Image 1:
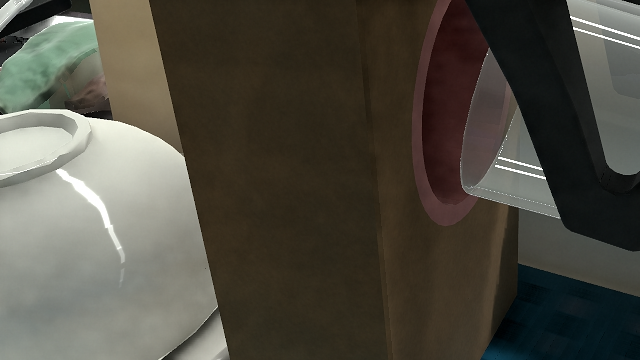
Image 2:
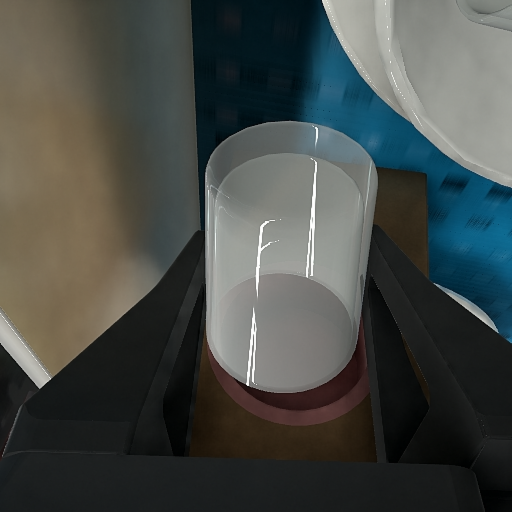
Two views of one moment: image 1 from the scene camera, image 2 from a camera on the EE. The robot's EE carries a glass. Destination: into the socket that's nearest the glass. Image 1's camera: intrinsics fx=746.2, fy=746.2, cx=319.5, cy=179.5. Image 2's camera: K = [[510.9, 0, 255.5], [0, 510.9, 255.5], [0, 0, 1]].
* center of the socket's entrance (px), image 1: [469, 93]
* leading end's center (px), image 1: [501, 88]
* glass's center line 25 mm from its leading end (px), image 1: [620, 121]
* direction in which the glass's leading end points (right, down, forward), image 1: [-0.86, -0.32, 0.39]
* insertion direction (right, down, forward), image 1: [-0.85, -0.17, 0.50]
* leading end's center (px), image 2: [281, 326]
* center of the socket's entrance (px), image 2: [295, 335]
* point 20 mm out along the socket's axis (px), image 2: [299, 307]
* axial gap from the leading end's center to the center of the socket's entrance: 5 mm
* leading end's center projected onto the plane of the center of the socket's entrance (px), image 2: [280, 333]
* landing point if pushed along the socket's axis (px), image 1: [477, 85]
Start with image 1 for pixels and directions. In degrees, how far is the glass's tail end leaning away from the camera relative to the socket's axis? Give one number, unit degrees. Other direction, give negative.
+5
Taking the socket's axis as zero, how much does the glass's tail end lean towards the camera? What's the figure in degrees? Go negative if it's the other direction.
-5
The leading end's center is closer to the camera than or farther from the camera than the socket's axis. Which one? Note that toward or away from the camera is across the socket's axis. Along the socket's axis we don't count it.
farther
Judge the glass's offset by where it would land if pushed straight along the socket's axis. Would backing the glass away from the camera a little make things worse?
Yes
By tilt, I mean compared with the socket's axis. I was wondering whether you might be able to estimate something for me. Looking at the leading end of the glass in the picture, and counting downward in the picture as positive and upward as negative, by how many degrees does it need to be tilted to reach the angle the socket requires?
+9°
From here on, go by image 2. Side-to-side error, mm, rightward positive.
-5 mm
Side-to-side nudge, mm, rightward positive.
5 mm
